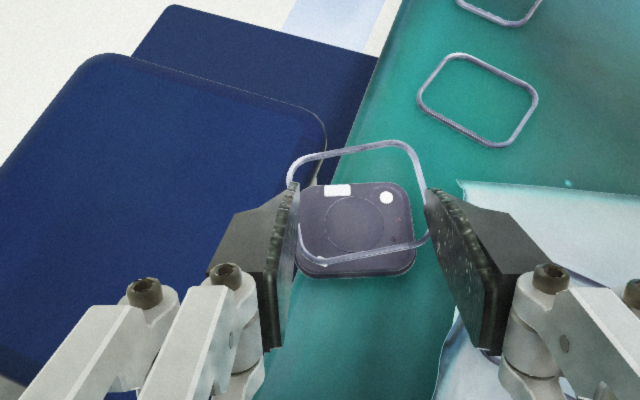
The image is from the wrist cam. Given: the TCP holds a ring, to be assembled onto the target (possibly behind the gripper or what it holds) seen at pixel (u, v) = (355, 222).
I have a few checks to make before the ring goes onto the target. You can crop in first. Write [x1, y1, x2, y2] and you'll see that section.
[250, 70, 470, 290]
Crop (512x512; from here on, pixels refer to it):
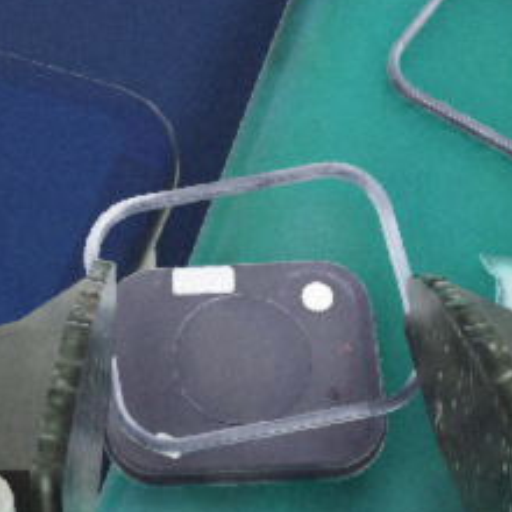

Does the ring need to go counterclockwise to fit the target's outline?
No

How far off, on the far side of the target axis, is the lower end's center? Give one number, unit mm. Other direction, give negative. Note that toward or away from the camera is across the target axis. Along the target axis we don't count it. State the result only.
3.1

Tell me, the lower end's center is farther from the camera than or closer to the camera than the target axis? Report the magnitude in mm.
3.1 mm farther

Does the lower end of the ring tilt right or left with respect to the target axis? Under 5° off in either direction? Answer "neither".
neither

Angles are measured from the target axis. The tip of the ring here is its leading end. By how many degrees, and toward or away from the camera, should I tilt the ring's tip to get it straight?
6 degrees, toward the camera.

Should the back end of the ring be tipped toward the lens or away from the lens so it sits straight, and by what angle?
Away from the lens, 6°

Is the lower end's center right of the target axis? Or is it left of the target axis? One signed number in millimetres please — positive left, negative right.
-0.2

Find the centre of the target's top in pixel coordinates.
(246, 356)

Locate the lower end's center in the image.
(253, 304)

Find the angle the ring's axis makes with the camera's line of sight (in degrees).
18

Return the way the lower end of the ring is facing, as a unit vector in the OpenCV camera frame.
[0.03, 0.30, 0.95]

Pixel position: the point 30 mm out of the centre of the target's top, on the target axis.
(256, 266)

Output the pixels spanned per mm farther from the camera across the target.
6.3

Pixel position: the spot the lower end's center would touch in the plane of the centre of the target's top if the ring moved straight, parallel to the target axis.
(249, 337)

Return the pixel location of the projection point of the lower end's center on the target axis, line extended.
(249, 324)
